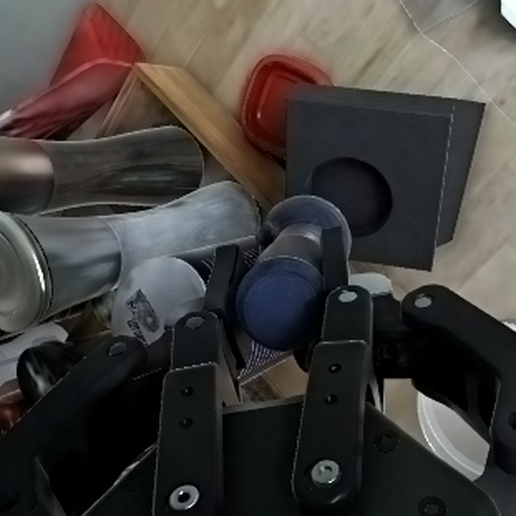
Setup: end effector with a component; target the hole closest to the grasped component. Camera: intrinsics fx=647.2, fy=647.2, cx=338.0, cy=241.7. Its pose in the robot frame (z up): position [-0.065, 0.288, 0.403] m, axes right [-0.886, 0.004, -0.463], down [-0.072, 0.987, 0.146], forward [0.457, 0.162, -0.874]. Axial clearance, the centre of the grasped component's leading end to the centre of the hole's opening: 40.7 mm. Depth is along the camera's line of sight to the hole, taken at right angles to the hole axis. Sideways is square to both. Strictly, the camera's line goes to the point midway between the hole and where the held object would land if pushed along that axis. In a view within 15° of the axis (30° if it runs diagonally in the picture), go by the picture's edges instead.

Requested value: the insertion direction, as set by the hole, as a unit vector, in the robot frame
[0.23, -0.36, -0.90]
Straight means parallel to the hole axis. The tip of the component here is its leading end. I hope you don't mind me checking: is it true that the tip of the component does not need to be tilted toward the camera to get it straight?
No
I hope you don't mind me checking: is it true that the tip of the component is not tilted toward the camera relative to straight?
Yes
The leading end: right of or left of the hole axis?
left
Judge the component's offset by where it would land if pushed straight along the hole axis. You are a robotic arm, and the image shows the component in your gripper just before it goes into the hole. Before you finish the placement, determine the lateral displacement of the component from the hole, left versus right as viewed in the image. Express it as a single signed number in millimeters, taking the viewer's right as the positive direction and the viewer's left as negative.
-10.8 mm
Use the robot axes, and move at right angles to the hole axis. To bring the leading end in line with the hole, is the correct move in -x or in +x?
-x
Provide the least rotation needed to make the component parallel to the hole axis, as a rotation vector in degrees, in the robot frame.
[-20, 12, -10]
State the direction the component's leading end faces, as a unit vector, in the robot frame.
[0.46, 0.02, -0.89]
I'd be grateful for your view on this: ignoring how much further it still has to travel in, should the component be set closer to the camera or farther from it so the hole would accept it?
closer
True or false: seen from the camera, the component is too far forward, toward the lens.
False
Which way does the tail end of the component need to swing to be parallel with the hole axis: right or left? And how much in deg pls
left, 2°
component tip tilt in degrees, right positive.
-2
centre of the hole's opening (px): (347, 199)
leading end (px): (307, 237)
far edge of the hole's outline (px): (331, 233)
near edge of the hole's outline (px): (365, 162)
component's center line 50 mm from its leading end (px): (301, 252)
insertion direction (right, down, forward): [0.21, -0.50, 0.84]
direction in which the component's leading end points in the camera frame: [0.00, -0.14, 0.99]
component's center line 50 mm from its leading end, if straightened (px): (278, 293)
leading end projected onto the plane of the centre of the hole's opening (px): (325, 201)
